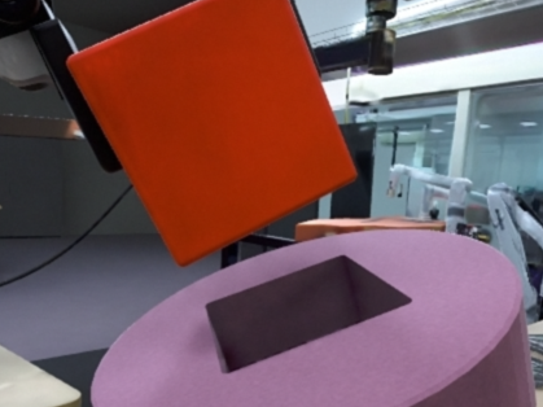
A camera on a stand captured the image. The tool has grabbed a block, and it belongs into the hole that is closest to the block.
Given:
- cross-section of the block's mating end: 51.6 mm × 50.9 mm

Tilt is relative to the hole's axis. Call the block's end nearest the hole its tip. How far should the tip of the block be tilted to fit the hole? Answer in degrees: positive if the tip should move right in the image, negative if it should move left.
-9°
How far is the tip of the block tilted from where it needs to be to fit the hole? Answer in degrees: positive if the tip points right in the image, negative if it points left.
+9°
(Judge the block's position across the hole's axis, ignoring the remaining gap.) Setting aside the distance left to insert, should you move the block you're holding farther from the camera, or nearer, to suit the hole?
Nearer
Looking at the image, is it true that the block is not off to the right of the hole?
Yes
